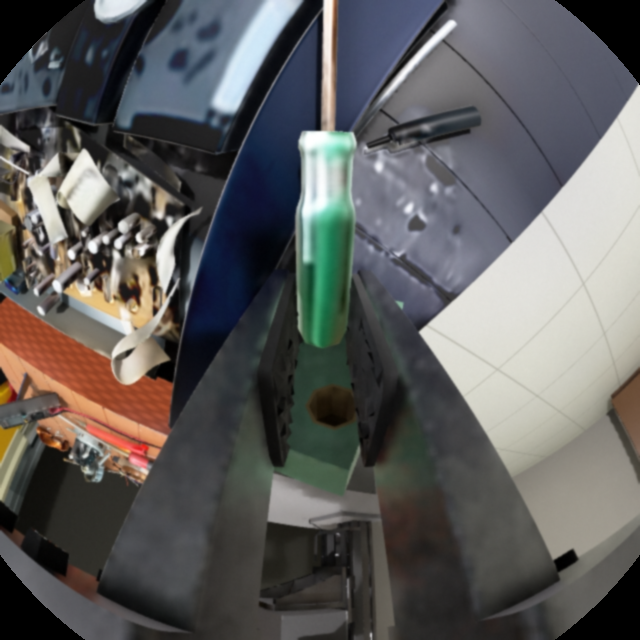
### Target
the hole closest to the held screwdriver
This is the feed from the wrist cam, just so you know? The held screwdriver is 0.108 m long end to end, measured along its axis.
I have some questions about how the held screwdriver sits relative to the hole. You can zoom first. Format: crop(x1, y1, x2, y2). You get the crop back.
crop(190, 190, 510, 510)
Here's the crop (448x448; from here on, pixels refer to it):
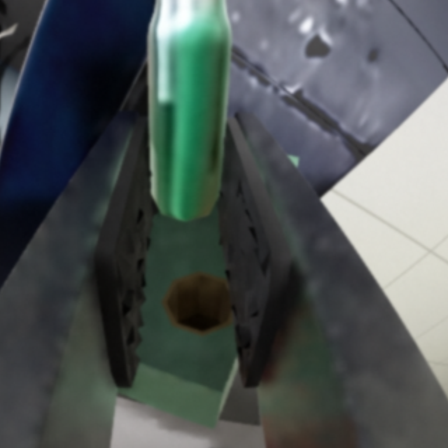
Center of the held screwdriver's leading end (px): (185, 202)
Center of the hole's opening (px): (201, 301)
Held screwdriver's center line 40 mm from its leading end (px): (190, 10)
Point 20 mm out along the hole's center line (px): (203, 255)
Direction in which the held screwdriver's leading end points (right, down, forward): [-0.02, 0.77, 0.64]
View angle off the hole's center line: 34 degrees
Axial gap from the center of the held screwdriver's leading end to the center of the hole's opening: 37.1 mm
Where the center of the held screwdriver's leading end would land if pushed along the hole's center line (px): (185, 301)
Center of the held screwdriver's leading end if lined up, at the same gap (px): (205, 202)
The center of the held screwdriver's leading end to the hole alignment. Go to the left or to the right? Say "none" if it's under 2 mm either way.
Right
